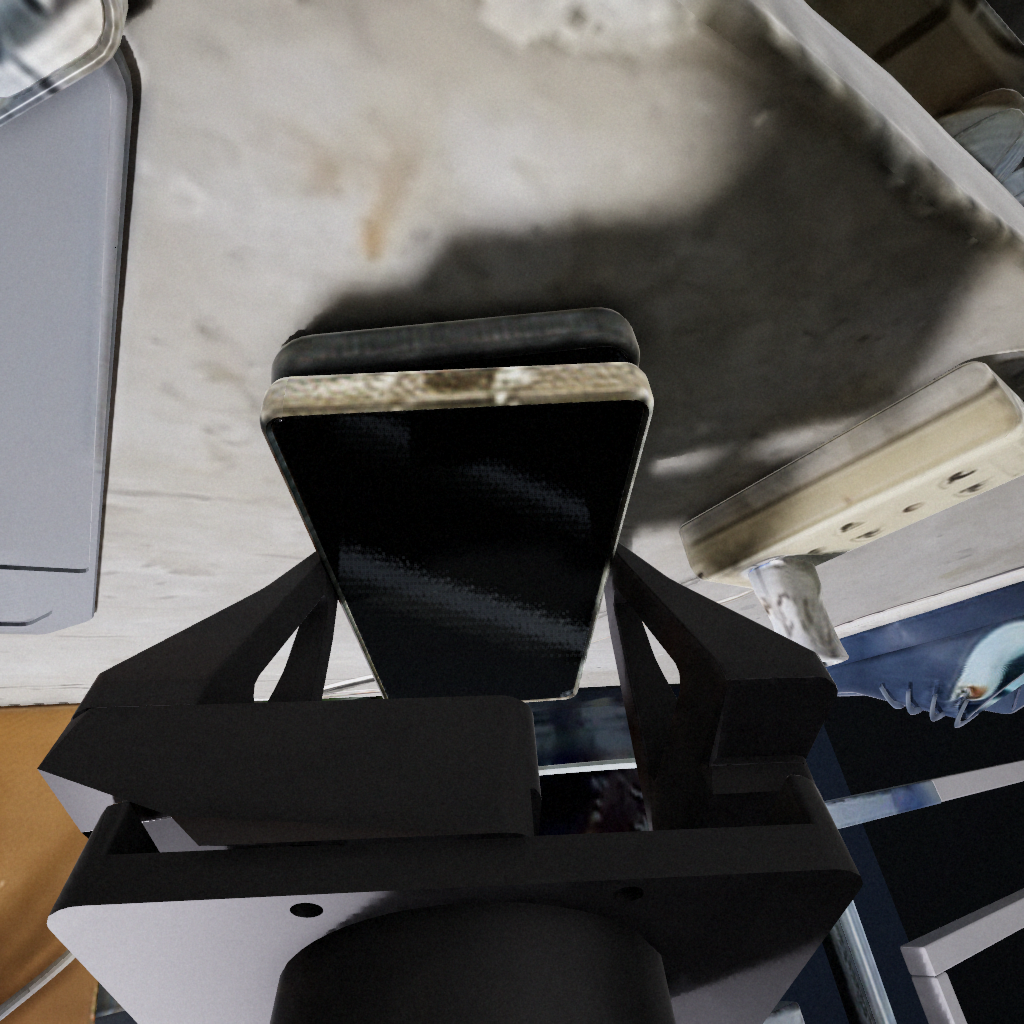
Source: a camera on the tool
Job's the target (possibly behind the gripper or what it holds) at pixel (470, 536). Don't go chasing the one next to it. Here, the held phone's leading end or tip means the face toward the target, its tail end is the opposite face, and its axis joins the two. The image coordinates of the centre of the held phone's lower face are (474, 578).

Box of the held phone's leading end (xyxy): [261, 356, 647, 686]
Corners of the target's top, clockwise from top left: (257, 375), (652, 334), (562, 606), (382, 634)
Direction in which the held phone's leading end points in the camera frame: [-0.08, -0.80, 0.59]
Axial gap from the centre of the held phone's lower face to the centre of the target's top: 16.6 mm
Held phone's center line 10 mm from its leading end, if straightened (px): (479, 609)
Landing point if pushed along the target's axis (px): (466, 530)
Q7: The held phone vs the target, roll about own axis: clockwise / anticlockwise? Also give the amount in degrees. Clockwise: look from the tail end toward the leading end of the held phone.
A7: 0.7 degrees anticlockwise
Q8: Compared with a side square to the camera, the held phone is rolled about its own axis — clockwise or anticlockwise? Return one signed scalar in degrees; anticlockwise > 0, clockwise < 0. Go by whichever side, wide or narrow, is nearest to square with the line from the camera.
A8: 0.8
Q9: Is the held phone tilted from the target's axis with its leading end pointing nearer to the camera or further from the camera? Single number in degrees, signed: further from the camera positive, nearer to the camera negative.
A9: 8.4
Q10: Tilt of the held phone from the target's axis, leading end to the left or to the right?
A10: Right
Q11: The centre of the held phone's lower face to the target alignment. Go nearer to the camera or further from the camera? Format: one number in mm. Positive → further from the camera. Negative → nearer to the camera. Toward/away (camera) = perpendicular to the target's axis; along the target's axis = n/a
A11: 4.8
